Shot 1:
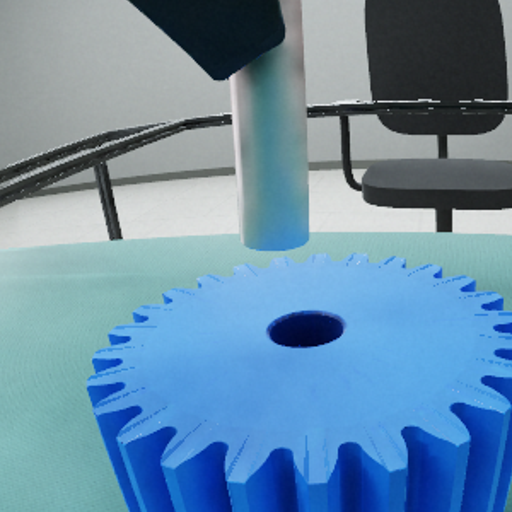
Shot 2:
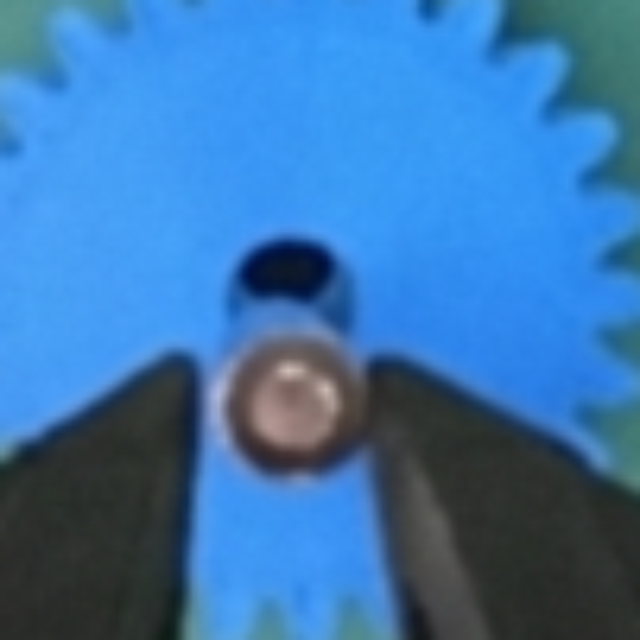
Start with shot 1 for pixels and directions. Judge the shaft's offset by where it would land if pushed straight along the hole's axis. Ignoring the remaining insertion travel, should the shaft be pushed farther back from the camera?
No.
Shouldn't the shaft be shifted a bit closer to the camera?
Yes
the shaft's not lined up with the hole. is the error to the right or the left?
to the left
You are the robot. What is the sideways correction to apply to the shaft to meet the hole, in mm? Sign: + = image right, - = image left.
+3.8 mm
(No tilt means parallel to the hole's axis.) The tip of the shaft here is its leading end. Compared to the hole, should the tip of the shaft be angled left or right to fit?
Right.
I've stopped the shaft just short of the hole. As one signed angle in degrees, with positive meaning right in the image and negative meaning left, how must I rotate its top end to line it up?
-5°
